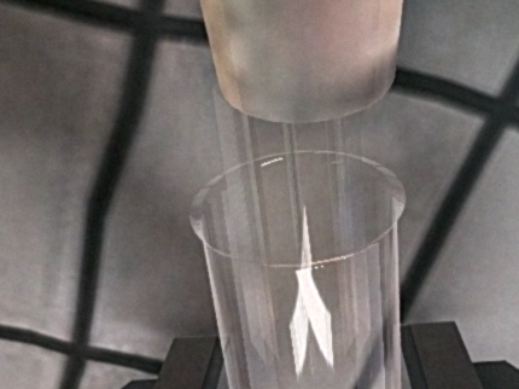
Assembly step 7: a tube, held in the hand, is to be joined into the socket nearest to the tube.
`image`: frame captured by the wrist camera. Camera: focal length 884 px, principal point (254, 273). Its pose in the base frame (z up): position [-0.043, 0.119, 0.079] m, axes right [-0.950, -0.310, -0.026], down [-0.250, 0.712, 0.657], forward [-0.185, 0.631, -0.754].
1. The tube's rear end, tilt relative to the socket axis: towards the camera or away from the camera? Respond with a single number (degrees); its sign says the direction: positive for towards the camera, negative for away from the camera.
+5
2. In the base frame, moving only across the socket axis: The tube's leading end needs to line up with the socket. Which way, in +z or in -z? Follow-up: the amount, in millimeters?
3 mm +z
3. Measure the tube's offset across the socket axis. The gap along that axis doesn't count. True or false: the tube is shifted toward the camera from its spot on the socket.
False
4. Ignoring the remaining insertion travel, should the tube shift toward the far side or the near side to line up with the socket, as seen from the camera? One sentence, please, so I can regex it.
It should shift toward the near side.
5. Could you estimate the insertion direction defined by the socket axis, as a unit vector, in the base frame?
[0.40, -0.92, -0.02]
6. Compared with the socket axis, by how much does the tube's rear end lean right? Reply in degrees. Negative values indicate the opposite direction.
+1
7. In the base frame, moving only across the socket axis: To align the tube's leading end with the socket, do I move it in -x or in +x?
-x
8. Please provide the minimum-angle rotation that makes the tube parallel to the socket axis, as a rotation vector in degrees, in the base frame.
[-5, -2, -1]
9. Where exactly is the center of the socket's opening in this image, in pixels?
(306, 80)
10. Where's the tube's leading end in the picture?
(284, 80)
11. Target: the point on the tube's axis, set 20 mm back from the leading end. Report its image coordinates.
(303, 264)
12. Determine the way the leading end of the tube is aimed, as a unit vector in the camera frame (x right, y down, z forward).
[-0.11, -0.81, -0.57]
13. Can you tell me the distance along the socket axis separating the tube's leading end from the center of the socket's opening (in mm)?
1
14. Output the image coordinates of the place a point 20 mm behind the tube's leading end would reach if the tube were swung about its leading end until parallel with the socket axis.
(298, 254)
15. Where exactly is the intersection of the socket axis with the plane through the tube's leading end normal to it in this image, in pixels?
(307, 95)
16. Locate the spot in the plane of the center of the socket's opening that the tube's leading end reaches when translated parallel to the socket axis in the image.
(283, 66)
